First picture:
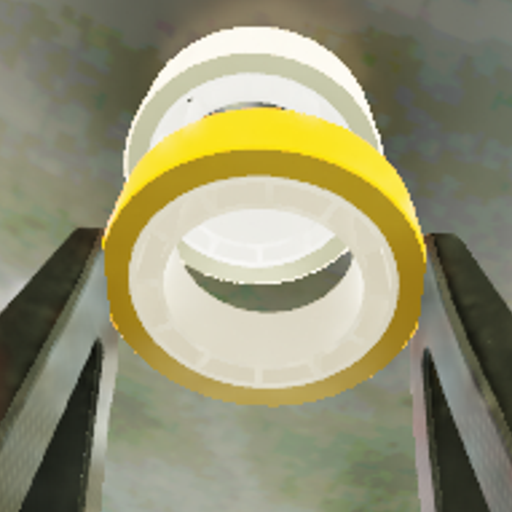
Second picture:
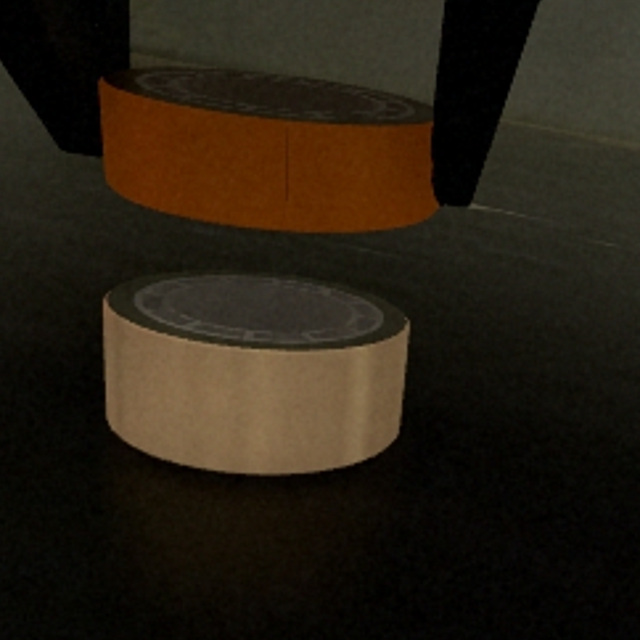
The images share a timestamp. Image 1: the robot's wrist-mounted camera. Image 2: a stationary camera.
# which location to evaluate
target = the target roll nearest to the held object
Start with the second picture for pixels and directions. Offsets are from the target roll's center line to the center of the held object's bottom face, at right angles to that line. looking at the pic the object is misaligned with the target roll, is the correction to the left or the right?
to the left
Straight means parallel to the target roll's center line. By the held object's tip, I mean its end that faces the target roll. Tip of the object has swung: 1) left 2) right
2
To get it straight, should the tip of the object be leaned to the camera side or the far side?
Lean it 4° to the camera side.
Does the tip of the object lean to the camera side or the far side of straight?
It leans to the far side, by 4°.
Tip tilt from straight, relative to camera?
4° away from the camera.
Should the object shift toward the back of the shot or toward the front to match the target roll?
Toward the back
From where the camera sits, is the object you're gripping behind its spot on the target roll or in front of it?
In front
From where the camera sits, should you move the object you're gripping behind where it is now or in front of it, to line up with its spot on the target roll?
Behind
